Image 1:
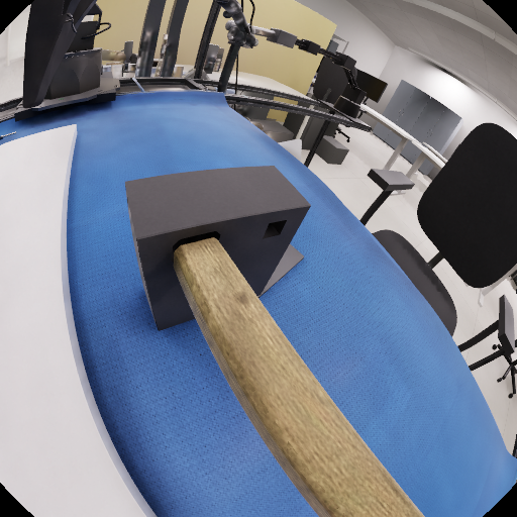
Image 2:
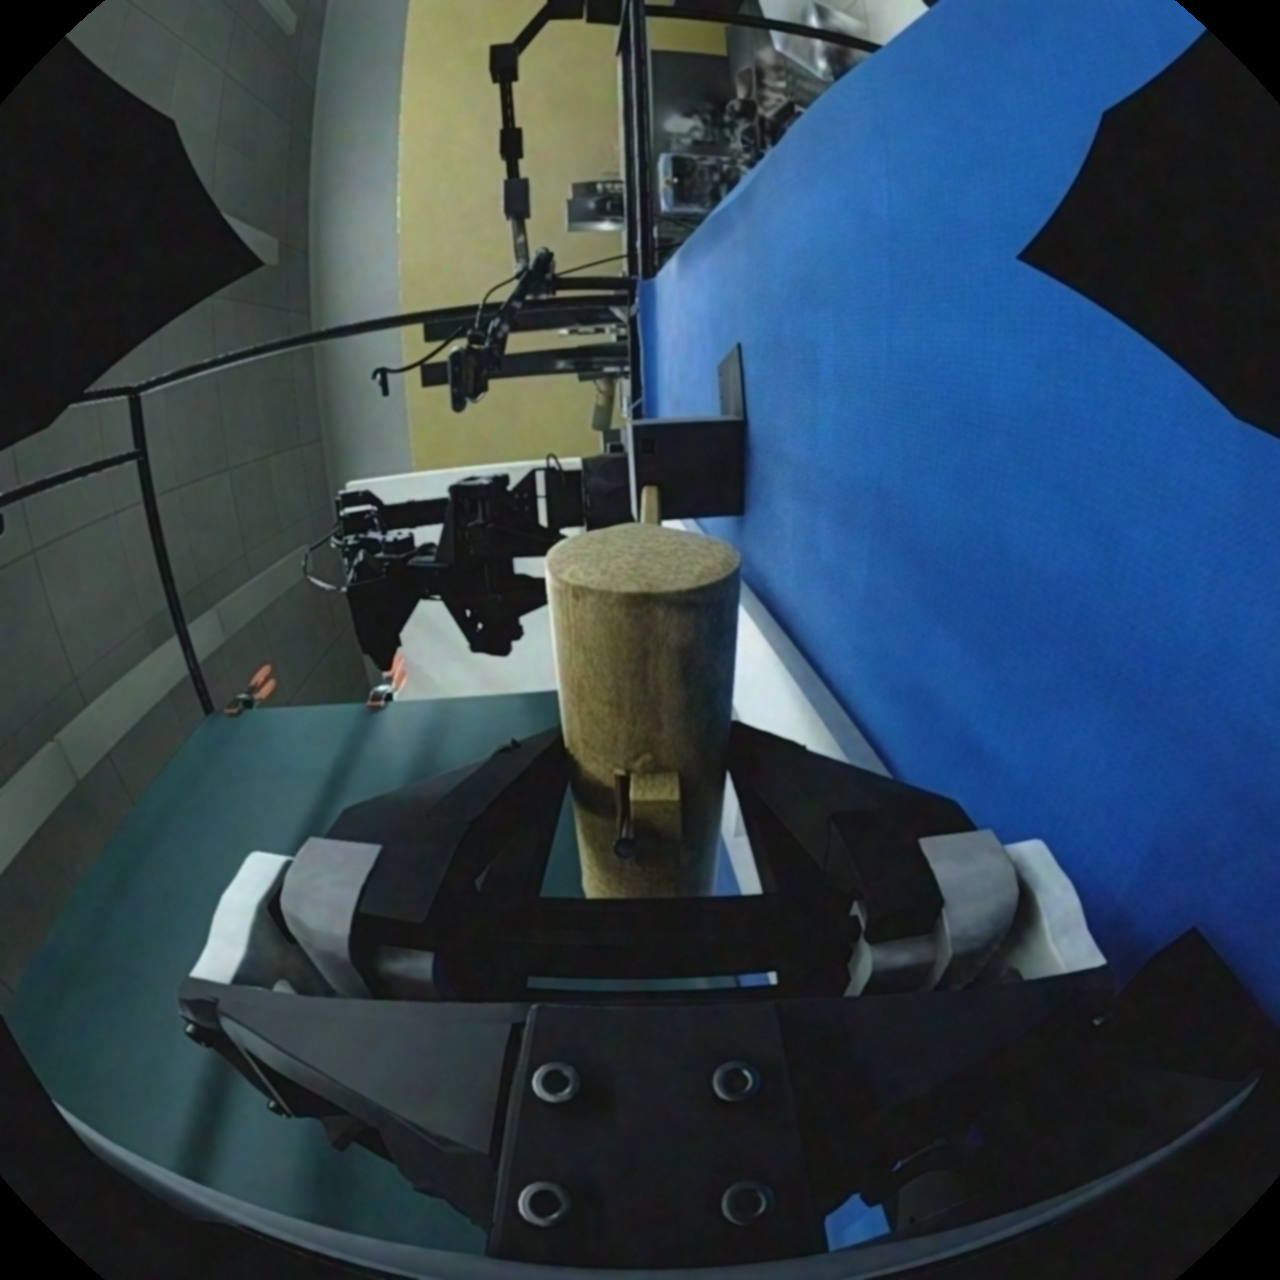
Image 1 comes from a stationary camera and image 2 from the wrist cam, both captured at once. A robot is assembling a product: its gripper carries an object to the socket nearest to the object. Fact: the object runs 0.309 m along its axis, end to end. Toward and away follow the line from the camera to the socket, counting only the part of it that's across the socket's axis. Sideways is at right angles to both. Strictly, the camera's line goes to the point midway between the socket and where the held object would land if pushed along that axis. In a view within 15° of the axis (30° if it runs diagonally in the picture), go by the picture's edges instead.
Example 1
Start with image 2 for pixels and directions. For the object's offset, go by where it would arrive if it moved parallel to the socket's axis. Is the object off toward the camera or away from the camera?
away from the camera
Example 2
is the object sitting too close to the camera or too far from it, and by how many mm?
too far from the camera, 1 mm
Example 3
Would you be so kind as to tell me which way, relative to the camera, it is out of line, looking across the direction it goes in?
Away from the camera
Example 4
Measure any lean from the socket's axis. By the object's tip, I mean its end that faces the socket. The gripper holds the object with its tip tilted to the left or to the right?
The tip is tilted to the right.
